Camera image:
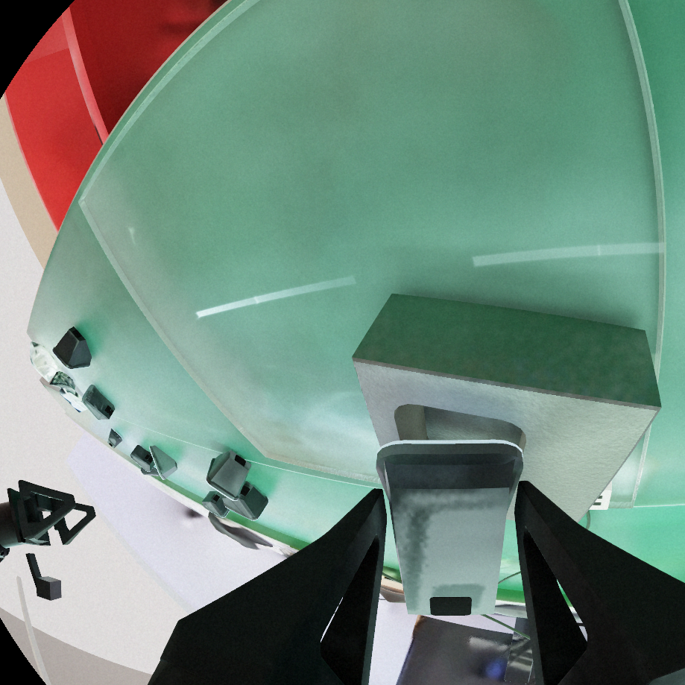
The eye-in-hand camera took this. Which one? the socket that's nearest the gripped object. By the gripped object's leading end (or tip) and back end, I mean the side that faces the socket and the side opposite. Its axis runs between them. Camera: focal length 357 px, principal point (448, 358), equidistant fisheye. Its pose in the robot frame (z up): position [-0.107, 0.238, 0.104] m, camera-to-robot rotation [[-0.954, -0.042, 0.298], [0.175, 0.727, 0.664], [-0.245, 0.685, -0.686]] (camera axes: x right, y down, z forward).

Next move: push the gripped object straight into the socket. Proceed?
Not yet. Tilt the gripped object's back end 14.2 deg left, pivoting on its leading end. Shift the gripped object 0.9 mm right and 3.3 mm to the far side. Then push it straight in.
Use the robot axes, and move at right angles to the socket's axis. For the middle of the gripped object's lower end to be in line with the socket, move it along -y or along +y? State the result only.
+y
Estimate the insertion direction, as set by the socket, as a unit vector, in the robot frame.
[0.00, 0.00, -1.00]
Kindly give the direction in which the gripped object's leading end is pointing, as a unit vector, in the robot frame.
[0.24, -0.04, -0.97]
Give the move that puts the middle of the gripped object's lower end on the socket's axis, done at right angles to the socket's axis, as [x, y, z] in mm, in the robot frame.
[0.1, 3.4, 0.0]
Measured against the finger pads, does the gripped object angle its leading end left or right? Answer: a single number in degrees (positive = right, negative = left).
0.1
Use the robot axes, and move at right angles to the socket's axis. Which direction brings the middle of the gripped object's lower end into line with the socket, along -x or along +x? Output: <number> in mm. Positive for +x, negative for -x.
0.1
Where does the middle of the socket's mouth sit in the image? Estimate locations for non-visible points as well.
(458, 466)
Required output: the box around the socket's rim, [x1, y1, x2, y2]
[389, 399, 530, 510]
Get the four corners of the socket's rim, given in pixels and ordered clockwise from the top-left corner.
(389, 399), (530, 424), (506, 510), (413, 491)
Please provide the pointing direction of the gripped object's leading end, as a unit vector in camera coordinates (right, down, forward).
[0.00, -0.71, 0.71]
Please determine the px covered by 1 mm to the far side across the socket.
1.2
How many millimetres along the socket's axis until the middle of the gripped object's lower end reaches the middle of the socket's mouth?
11.4 mm
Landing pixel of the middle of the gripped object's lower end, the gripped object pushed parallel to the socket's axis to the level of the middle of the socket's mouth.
(457, 462)
